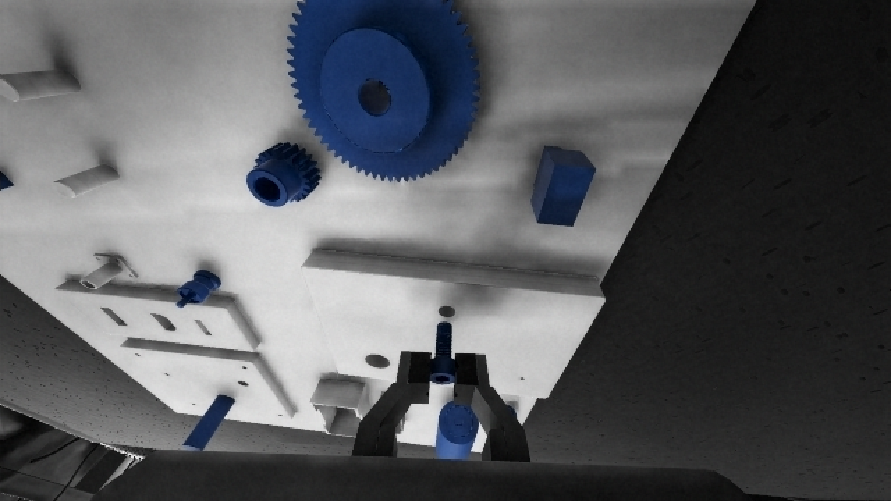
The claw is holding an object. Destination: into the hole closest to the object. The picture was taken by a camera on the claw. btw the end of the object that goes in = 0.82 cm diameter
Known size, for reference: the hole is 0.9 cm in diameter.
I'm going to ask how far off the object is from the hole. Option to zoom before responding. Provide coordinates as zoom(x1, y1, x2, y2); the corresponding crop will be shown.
zoom(380, 280, 520, 420)
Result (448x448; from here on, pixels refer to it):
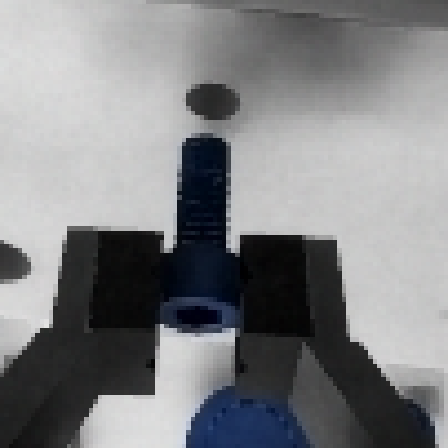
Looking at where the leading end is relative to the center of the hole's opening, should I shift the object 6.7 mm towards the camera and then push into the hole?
Not yet. Tilt the object's back end 4.0° left and 4.3° towards the camera, pivoting on its leading end. Then make that move, and push it straight in.
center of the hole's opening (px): [212, 102]
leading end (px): [205, 146]
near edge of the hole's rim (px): [214, 84]
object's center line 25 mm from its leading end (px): [199, 293]
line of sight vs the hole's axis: 50.5°
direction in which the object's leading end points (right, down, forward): [0.03, -0.68, 0.74]
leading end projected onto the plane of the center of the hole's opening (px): [207, 127]
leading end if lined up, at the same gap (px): [210, 121]
